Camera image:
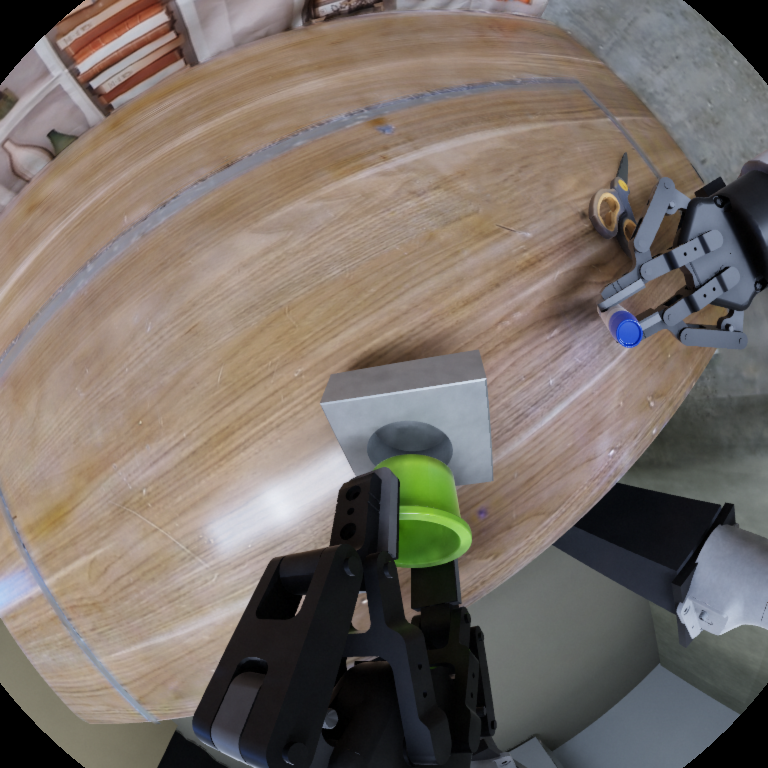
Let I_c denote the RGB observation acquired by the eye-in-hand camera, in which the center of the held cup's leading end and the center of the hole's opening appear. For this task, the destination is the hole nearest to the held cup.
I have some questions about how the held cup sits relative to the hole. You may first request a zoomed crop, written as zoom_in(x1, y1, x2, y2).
zoom_in(310, 380, 520, 590)
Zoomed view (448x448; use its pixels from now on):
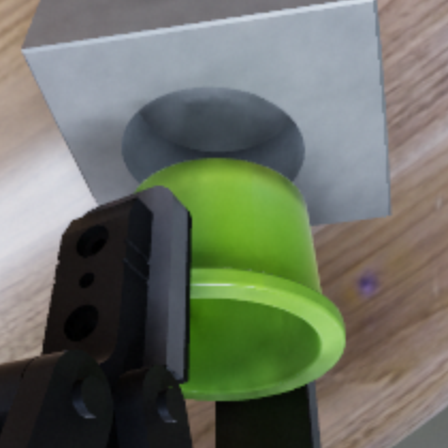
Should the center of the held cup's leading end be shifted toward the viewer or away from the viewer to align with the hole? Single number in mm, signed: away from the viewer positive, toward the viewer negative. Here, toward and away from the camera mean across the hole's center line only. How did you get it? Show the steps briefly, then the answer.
Leading end at (218, 215), hole at (212, 154)
Gap along the axis ≈ 16.1 mm
Pushed straight in, it lands at (220, 162)
Its miss has a component of 7.8 px away from the viewer
Scale that way ≈ 2.76 px/mm
Offset = 7.8 / 2.76 = 2.8 mm
Answer: -2.8
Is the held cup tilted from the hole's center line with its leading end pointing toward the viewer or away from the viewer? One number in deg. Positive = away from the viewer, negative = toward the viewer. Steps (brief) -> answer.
If it were straight, the held cup would be seen about 53° from end-on
It's seen about 52° from end-on
Its tail end leans 53 - 52 = 1° toward the viewer, so its leading end points away from the viewer
Answer: 1
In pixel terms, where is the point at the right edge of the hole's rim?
(304, 158)
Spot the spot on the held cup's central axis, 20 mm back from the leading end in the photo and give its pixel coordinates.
(215, 290)
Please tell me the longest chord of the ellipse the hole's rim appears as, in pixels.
183
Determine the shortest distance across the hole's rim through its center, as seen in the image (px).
123
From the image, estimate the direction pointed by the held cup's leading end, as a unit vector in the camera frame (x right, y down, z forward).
[0.08, -0.58, 0.81]
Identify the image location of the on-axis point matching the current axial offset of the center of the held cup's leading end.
(209, 207)
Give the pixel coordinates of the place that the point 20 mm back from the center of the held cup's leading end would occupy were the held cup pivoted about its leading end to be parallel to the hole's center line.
(213, 290)
